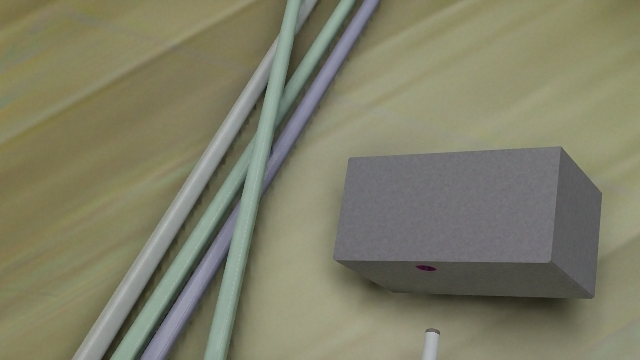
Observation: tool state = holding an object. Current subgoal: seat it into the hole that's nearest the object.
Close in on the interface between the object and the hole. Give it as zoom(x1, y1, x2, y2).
zoom(390, 240, 500, 350)
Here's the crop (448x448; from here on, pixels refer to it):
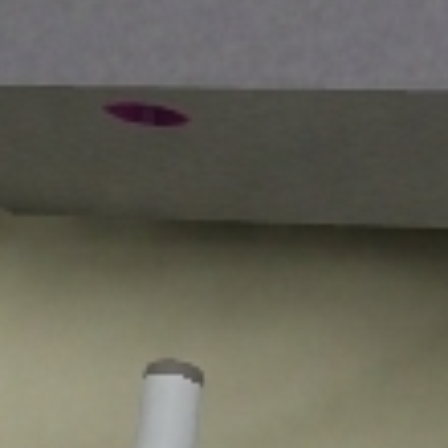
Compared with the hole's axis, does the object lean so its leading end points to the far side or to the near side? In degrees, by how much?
Far side, 11°
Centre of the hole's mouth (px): (146, 114)
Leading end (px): (175, 369)
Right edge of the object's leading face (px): (205, 373)
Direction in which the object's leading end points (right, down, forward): [0.17, -0.86, 0.47]
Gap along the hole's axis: 17.1 mm
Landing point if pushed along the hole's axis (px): (205, 122)
